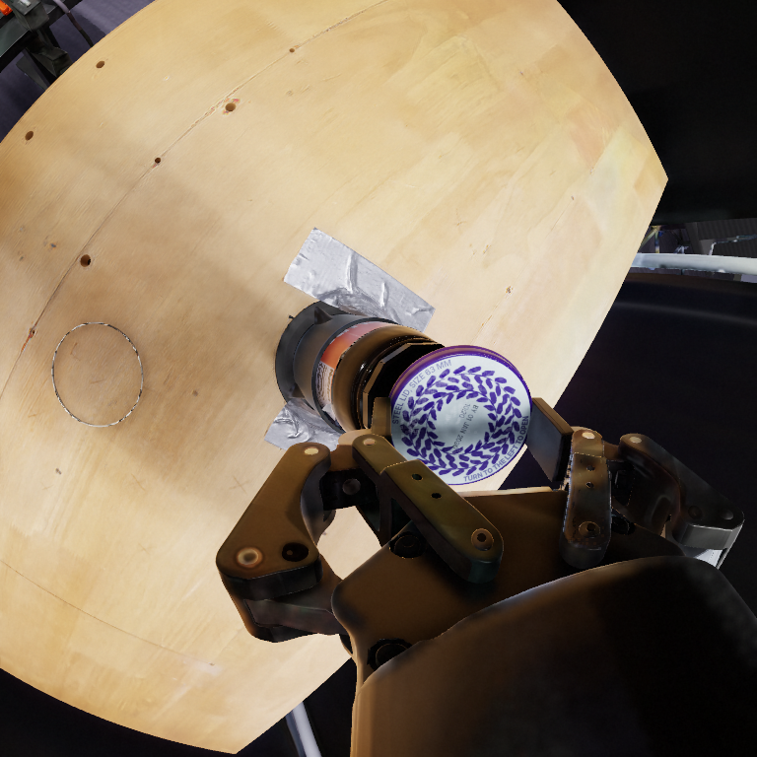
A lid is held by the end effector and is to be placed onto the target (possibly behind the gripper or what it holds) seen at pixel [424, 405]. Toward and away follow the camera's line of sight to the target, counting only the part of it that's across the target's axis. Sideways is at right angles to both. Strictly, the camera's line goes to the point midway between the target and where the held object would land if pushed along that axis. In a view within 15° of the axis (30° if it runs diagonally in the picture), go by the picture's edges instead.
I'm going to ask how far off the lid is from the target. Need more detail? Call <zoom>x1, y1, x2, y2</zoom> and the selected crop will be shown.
<zoom>310, 300, 570, 560</zoom>
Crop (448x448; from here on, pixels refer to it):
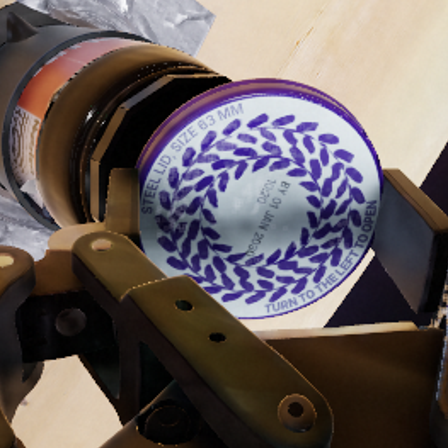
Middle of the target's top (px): (197, 181)
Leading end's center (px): (257, 201)
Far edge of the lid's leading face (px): (347, 259)
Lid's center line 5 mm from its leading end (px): (261, 210)
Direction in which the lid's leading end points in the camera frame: [0.02, -0.35, 0.94]
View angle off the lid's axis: 28°
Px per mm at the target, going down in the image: 3.6
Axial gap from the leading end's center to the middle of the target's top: 17 mm
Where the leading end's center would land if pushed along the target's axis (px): (224, 185)
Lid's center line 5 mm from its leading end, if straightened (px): (268, 207)
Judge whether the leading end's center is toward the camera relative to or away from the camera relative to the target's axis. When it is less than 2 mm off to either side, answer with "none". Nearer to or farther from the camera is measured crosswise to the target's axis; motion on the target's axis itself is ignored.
Away
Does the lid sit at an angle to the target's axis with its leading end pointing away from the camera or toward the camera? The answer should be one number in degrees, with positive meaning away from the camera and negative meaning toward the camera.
17
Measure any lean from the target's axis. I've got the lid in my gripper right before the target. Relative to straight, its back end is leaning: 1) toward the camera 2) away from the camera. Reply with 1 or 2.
1
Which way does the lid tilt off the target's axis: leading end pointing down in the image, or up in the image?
Up
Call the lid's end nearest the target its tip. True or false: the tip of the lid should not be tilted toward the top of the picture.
True
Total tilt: 25°
